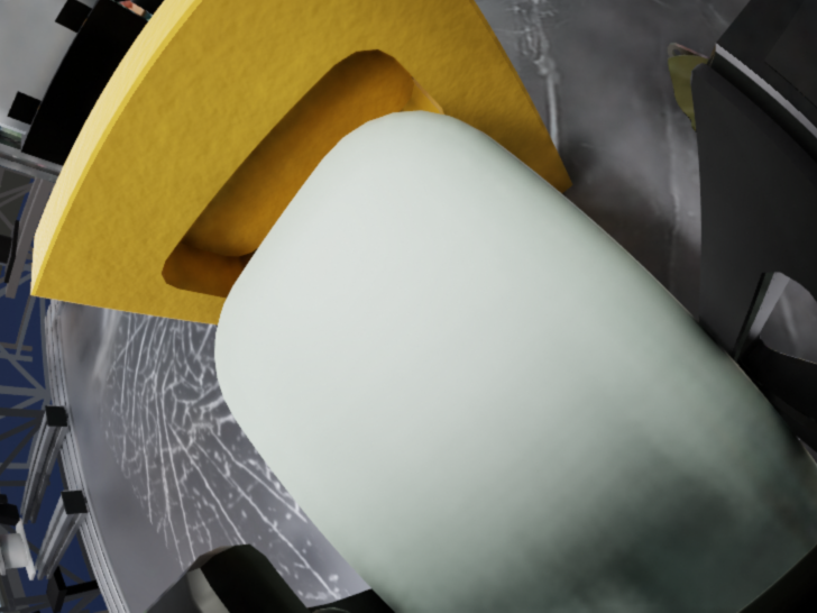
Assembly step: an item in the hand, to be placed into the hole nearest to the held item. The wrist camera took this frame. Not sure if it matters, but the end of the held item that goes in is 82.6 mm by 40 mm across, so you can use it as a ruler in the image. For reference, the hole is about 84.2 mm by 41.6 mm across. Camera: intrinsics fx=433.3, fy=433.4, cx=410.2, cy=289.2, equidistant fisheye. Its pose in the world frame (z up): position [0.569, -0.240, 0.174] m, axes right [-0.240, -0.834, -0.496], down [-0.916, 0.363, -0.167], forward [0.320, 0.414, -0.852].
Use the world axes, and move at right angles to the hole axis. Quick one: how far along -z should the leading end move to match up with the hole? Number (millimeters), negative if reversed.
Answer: -1.9
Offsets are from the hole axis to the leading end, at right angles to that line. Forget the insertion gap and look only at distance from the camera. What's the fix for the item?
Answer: Move it toward the camera.
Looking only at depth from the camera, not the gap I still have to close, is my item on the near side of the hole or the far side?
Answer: It's on the far side.
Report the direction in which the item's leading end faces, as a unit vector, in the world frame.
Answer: [0.88, 0.43, 0.18]
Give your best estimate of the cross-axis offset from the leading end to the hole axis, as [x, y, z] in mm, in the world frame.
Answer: [0.2, -0.6, 1.9]
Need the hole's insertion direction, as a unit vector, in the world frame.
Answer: [0.97, 0.25, 0.00]
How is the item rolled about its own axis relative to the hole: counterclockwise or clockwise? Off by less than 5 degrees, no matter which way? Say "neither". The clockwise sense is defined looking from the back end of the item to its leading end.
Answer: neither
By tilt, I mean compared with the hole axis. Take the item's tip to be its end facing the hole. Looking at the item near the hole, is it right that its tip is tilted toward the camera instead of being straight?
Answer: Yes
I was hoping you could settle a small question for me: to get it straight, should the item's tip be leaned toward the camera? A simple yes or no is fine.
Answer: No
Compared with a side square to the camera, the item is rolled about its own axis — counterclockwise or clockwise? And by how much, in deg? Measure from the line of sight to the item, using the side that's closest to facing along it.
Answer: 19 degrees counterclockwise
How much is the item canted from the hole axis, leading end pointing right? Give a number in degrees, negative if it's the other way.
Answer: -15
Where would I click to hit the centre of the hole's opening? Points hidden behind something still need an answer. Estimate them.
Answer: (297, 199)
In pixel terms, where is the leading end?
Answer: (313, 231)
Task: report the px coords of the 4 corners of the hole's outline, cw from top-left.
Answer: (369, 32), (457, 125), (260, 304), (149, 283)
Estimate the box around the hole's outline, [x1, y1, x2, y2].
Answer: [149, 32, 457, 304]
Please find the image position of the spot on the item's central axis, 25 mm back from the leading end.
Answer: (376, 301)
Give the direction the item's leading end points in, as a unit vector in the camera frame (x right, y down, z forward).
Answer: [-0.66, -0.68, 0.31]
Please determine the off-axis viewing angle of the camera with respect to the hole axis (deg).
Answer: 48
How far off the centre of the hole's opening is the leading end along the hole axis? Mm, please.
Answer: 10.0 mm
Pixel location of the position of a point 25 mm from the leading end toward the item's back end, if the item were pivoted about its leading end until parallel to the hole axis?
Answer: (351, 314)
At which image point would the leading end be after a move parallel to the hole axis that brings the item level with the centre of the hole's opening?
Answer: (300, 203)
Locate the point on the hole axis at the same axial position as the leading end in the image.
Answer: (309, 227)
